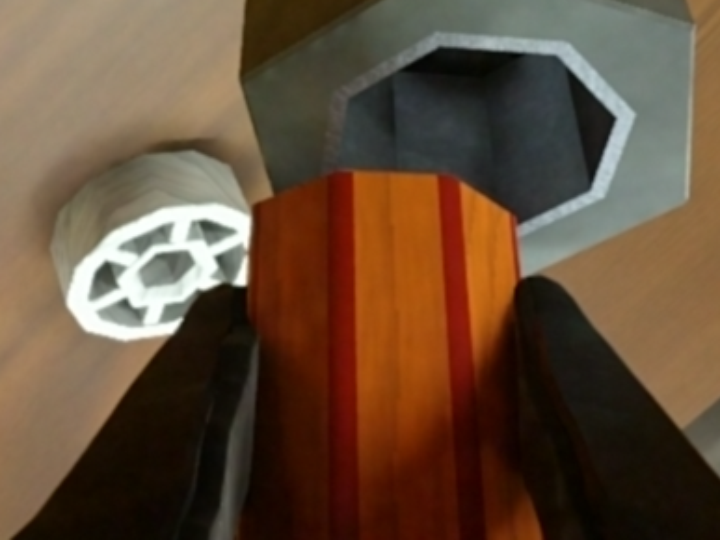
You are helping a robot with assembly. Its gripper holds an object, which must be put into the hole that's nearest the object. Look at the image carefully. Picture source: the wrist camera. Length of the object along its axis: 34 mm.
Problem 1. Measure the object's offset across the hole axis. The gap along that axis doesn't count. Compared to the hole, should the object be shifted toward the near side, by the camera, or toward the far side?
Toward the near side, 1.5 mm.
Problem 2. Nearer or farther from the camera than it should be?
farther
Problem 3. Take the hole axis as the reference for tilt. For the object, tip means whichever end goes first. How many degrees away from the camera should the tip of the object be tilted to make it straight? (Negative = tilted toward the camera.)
13°
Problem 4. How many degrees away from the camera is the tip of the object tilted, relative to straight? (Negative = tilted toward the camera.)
-13°
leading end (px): (377, 232)
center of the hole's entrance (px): (473, 146)
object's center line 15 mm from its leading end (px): (382, 416)
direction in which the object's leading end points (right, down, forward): [0.00, -0.80, 0.59]
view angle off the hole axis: 48 deg
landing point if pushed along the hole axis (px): (374, 164)
